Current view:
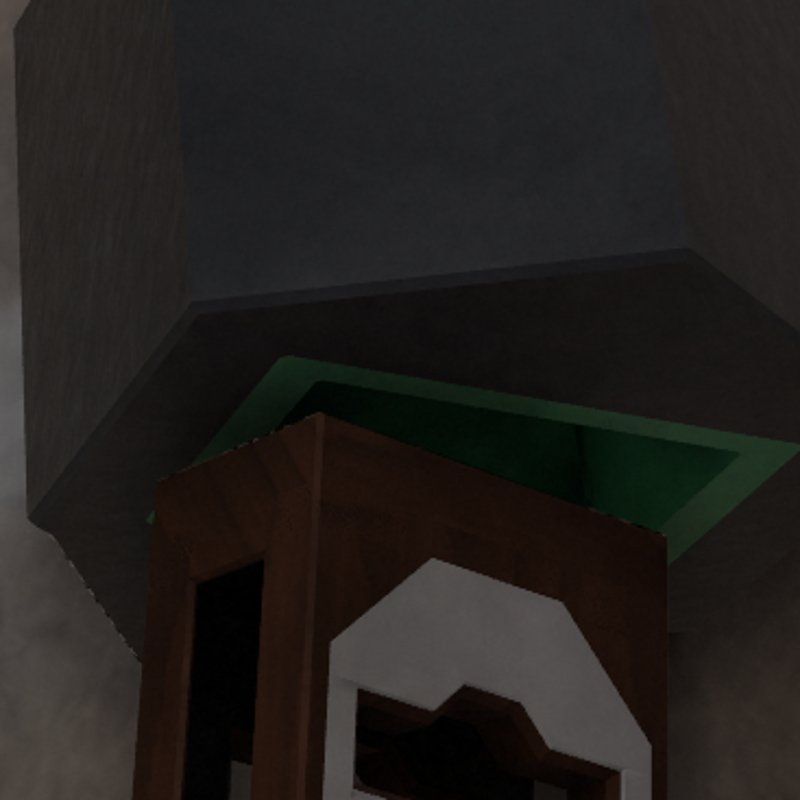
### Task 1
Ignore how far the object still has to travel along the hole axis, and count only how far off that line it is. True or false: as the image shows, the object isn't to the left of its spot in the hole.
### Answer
False

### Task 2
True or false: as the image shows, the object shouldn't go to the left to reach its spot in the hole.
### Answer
True

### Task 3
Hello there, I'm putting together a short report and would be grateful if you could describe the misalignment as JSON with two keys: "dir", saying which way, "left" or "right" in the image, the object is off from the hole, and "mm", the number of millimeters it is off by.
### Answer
{"dir": "left", "mm": 3.4}

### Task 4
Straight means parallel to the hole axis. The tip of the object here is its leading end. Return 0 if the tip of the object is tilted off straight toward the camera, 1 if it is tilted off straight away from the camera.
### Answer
0

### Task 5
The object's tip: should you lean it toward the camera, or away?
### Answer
away

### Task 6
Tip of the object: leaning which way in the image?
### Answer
Right

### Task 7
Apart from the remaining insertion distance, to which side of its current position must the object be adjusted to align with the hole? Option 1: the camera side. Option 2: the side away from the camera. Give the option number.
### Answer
2

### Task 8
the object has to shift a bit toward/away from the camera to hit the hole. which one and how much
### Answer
away, 5.5 mm

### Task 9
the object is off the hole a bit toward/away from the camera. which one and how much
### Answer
toward, 5.5 mm

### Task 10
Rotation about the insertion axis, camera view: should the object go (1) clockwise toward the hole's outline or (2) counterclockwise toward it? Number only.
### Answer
2

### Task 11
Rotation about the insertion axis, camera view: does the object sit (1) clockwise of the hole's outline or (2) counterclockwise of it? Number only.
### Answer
1
